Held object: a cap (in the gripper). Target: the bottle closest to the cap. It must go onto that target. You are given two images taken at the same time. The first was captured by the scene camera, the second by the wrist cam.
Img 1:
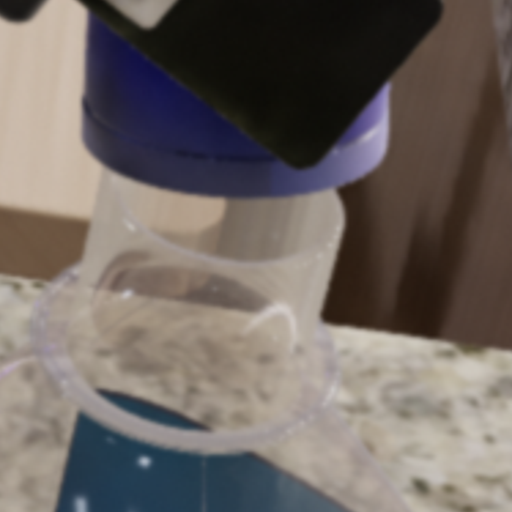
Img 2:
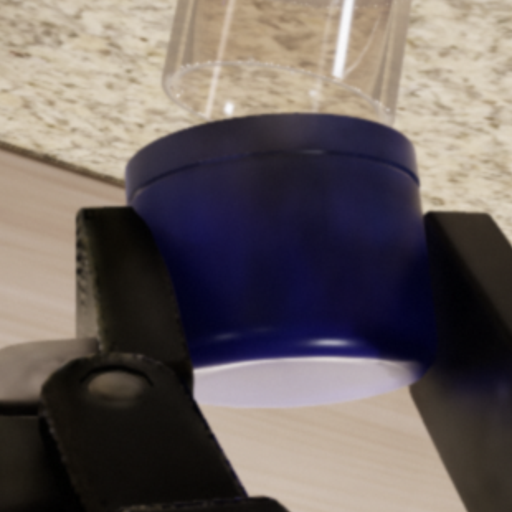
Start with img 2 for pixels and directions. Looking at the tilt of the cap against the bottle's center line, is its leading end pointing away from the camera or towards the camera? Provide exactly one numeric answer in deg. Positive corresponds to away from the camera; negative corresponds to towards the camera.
3
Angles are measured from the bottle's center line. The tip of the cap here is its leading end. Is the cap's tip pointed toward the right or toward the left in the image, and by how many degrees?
Toward the left, 14°
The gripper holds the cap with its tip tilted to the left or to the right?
The tip is tilted to the left.
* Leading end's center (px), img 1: (234, 140)
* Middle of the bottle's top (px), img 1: (223, 197)
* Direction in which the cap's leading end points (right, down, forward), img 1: [-0.07, 0.94, 0.33]
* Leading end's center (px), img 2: (268, 163)
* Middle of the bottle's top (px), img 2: (275, 103)
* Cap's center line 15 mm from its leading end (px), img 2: (281, 301)
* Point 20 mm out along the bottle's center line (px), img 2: (244, 282)
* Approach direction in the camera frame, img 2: [0.22, -0.91, 0.34]
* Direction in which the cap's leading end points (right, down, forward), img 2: [-0.02, -0.91, 0.42]
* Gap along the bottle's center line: 0.0069 m
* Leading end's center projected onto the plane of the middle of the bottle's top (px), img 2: (278, 103)
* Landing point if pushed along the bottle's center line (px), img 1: (220, 195)
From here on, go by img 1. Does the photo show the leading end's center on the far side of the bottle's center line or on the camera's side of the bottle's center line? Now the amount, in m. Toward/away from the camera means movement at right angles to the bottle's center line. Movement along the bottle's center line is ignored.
0.0001 m to the far side
